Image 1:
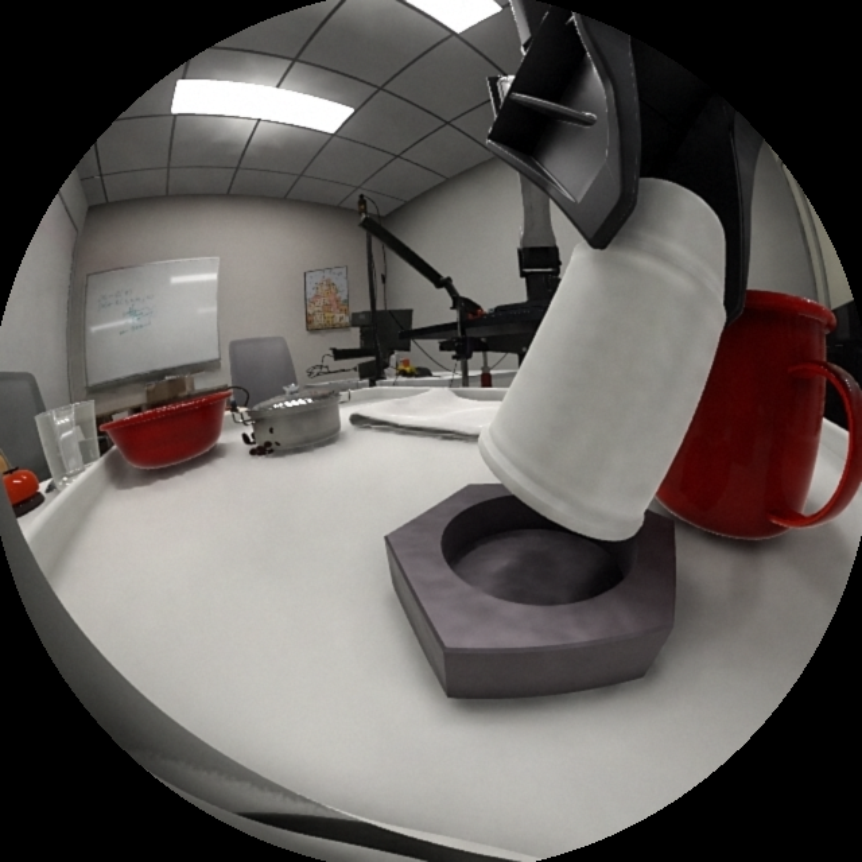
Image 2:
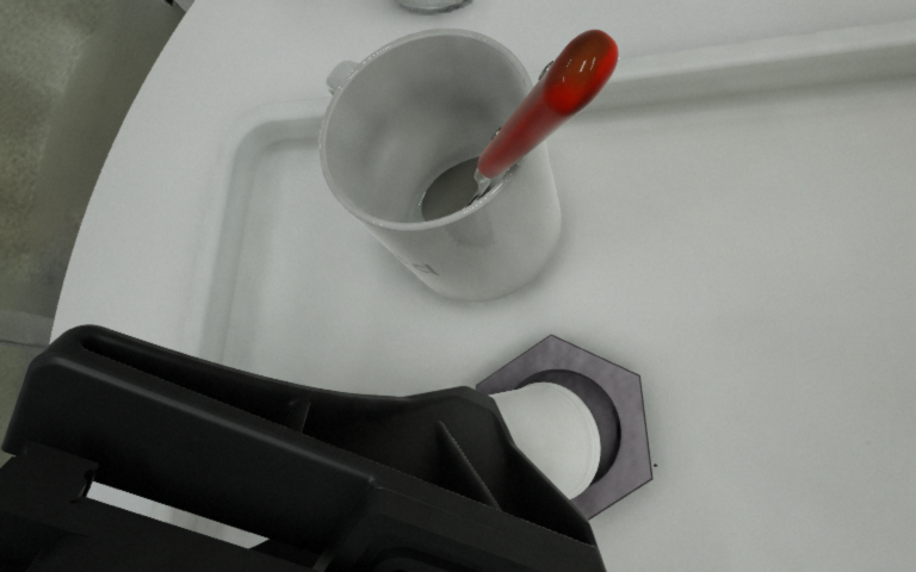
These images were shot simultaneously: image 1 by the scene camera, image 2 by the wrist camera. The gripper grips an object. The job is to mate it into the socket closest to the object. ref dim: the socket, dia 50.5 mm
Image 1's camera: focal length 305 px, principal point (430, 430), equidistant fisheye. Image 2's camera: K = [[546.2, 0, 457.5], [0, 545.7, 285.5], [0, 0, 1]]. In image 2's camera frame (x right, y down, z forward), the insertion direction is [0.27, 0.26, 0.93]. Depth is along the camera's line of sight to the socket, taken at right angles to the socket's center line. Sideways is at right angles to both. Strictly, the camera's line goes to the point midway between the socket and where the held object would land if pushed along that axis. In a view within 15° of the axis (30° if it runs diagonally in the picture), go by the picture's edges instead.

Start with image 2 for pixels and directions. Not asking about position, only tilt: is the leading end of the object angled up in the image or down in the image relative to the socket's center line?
up

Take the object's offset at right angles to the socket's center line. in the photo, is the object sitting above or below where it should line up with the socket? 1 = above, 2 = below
2

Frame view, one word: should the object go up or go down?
up

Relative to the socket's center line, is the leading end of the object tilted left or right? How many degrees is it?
right, 25 degrees

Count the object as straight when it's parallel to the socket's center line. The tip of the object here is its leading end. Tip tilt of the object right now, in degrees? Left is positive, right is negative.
-25°
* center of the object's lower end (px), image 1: (562, 476)
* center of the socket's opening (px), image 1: (540, 534)
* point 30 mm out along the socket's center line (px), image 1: (546, 417)
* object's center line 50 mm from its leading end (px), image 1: (650, 283)
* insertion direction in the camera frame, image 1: [0.07, 0.97, 0.22]
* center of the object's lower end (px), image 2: (547, 440)
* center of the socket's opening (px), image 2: (558, 429)
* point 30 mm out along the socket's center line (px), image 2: (550, 428)
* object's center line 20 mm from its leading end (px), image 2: (519, 446)
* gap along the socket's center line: 14.9 mm
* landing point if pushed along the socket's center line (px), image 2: (551, 440)
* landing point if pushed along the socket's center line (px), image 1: (557, 528)
